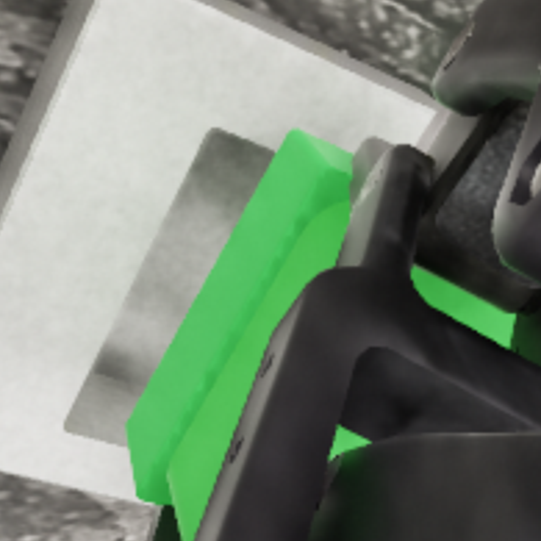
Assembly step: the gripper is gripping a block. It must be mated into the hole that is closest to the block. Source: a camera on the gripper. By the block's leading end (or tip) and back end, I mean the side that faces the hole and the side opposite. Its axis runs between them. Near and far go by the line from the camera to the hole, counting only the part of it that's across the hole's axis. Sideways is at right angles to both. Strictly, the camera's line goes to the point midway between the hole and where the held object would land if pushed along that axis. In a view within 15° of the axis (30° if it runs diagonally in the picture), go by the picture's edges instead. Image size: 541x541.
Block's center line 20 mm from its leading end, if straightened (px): x=312, y=378
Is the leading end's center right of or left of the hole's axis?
Right
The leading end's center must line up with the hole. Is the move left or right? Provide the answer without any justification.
Left
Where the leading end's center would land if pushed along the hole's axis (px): x=268, y=293
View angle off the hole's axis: 33°
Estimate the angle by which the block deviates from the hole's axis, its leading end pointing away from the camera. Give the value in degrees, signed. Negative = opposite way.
-1
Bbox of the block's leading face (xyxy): [121, 124, 441, 472]
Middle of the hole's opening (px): x=213, y=312
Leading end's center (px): x=278, y=313
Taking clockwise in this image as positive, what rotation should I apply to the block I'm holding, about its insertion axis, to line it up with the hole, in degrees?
-2°
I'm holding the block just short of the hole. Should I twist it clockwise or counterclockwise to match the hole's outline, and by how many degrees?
Counterclockwise, 2 degrees.
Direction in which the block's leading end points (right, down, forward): [-0.21, -0.39, 0.90]
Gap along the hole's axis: 7 mm
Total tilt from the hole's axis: 1°
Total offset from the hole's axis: 11 mm
